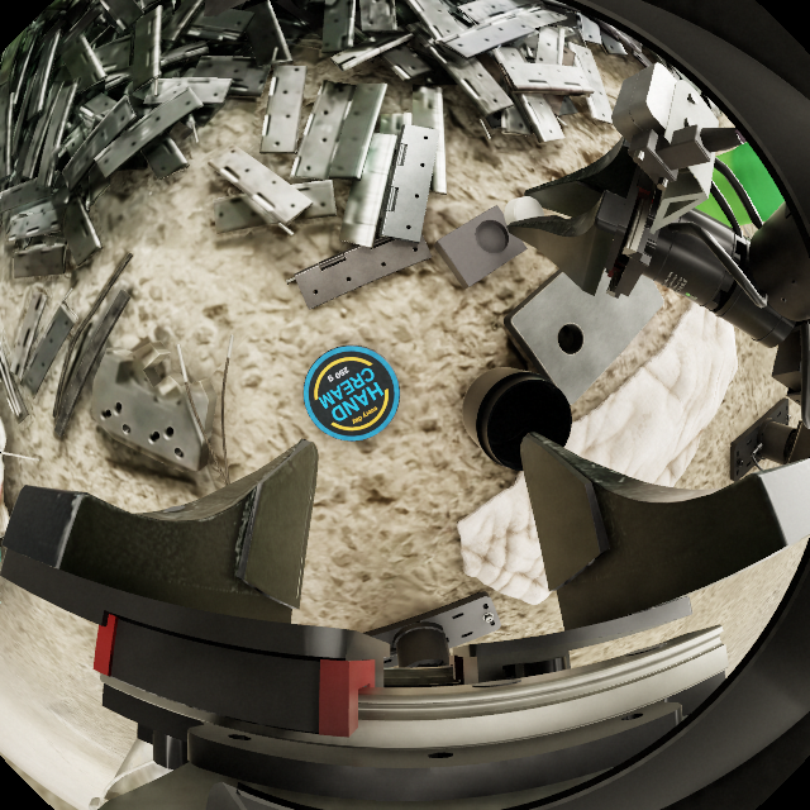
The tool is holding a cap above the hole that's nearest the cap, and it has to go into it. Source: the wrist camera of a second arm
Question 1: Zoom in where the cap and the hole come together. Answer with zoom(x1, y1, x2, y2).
zoom(420, 160, 550, 290)
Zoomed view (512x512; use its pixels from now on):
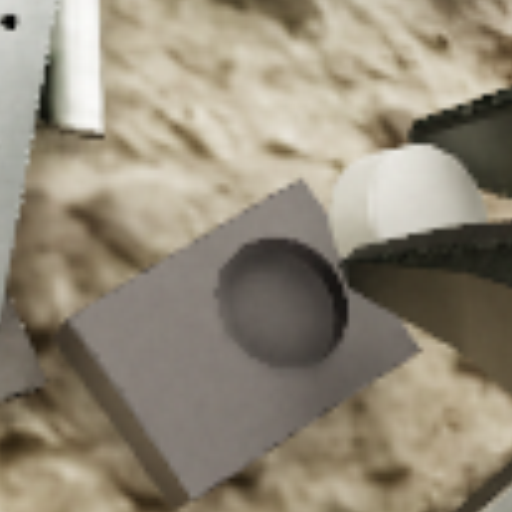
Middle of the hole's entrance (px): [283, 302]
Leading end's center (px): [387, 225]
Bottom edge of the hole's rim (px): [284, 368]
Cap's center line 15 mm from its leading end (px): [432, 215]
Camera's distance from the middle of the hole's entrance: 35.2 cm
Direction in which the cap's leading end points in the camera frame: [-0.33, -0.30, 0.90]
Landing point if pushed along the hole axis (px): [311, 281]
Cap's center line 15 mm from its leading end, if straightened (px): [416, 204]
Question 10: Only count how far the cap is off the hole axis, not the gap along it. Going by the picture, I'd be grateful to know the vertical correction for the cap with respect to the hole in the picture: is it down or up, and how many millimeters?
Down, 5.9 mm
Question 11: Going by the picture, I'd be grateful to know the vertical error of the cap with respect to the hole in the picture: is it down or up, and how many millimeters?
Up, 5.9 mm
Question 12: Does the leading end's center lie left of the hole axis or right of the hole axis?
Right
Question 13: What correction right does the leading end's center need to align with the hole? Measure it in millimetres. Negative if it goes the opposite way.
-7.1
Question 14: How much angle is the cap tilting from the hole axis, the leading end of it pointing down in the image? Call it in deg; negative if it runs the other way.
-7.0
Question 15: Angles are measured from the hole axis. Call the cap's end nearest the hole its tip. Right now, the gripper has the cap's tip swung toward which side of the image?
Left
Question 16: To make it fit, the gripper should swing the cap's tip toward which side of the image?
Right
